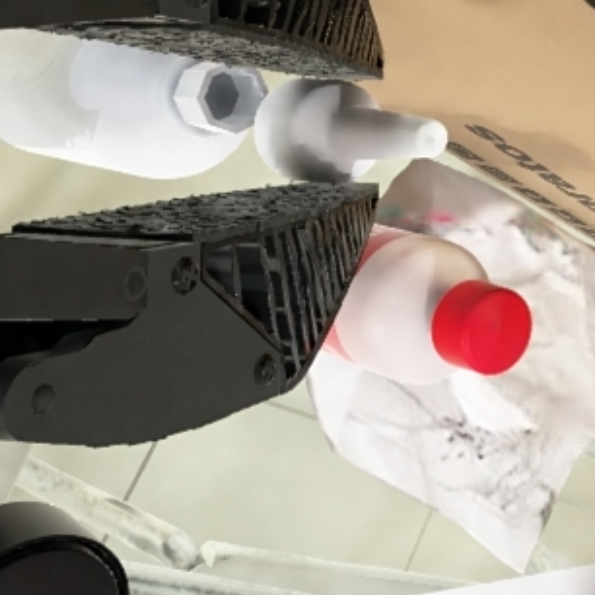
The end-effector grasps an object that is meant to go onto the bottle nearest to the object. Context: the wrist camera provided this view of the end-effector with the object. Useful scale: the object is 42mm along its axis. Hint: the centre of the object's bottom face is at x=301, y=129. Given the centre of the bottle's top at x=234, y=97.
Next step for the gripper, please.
Shift the object 5.0 mm toward the top of the picture and 3.4 mm to the near side. Then slide it straight on.
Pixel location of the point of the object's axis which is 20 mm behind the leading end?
x=359, y=133
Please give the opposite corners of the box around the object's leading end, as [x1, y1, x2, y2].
[251, 78, 348, 180]
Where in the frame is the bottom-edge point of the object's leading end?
x=296, y=180
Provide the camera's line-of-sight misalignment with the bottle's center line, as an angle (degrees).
24
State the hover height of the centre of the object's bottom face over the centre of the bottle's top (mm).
22.0
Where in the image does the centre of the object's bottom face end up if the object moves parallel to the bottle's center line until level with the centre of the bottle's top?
x=248, y=123
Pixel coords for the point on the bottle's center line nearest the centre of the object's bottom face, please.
x=286, y=101
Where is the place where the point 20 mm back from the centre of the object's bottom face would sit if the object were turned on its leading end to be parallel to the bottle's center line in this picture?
x=356, y=135
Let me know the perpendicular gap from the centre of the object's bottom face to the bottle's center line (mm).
6.1
